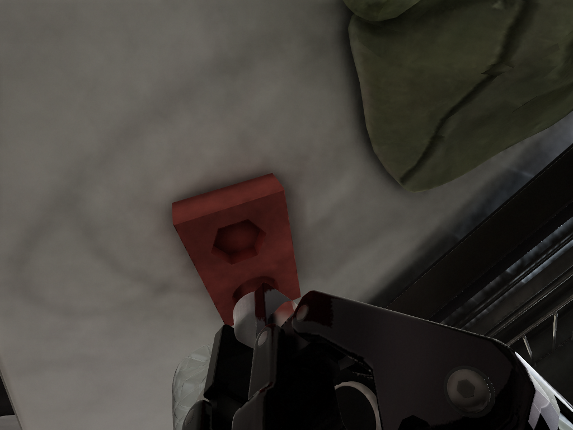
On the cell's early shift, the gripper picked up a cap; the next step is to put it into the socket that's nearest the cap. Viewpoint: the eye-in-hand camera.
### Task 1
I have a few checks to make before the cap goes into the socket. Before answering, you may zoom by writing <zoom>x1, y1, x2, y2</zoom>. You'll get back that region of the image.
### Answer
<zoom>190, 260, 310, 380</zoom>
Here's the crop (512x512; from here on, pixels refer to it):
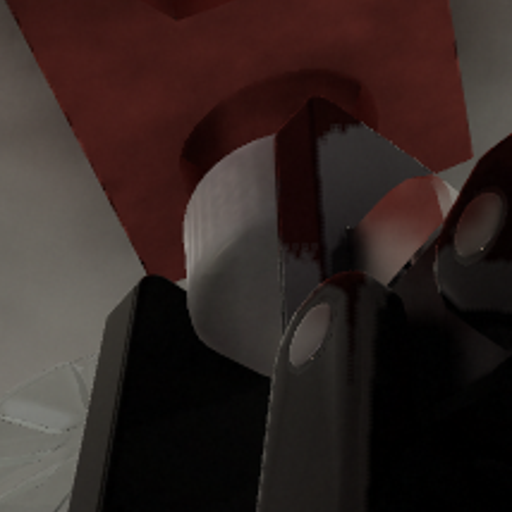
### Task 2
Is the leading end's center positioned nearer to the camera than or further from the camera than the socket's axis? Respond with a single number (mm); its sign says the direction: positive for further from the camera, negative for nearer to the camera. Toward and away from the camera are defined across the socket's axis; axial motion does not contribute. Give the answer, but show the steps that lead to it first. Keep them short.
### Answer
Leading end at (293, 220), socket at (282, 145)
Gap along the axis ≈ 15.5 mm
Pushed straight in, it lands at (262, 128)
Its miss has a component of 23.2 px nearer to the camera
Scale that way ≈ 4.55 px/mm
Offset = 23.2 / 4.55 = 5.1 mm
=> -5.1
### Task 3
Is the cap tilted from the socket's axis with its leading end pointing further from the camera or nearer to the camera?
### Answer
Further
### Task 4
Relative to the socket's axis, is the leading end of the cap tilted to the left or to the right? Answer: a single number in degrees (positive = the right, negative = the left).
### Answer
7
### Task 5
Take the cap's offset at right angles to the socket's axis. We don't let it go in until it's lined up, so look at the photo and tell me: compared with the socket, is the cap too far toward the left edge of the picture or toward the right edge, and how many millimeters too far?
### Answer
Toward the left edge, 1.8 mm
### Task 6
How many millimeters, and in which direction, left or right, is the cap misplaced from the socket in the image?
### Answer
1.8 mm, left
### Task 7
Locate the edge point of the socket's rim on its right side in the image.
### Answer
(378, 106)
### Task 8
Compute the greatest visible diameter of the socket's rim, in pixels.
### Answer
211 px
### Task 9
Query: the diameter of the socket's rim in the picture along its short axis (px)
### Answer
129 px
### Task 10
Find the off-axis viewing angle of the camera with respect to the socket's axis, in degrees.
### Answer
52 degrees
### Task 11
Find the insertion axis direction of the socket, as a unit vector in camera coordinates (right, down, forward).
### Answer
[-0.36, -0.54, 0.76]
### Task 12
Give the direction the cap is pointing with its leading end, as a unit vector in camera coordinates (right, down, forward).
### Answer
[-0.20, -0.36, 0.91]
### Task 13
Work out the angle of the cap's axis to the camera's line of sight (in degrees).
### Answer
42 degrees
